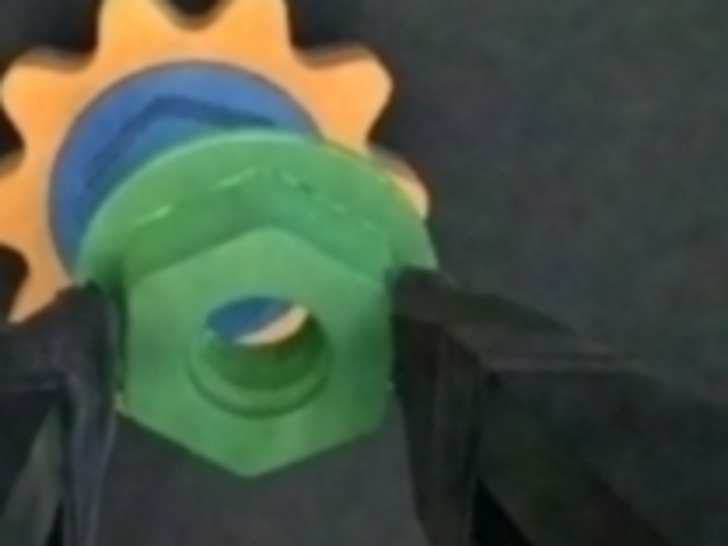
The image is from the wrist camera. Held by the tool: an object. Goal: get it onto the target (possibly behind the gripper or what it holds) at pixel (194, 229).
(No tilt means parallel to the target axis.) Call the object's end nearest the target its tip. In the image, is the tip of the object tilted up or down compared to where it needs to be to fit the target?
up
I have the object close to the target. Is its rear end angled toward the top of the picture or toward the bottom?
Bottom
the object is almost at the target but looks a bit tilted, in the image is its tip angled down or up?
its tip is angled up.
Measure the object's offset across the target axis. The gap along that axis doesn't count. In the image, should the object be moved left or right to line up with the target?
Left
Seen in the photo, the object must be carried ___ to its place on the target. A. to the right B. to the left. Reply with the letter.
B
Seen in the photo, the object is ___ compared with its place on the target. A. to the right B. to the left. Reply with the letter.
A
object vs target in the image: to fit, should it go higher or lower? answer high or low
low
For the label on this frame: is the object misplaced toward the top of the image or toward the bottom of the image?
Top
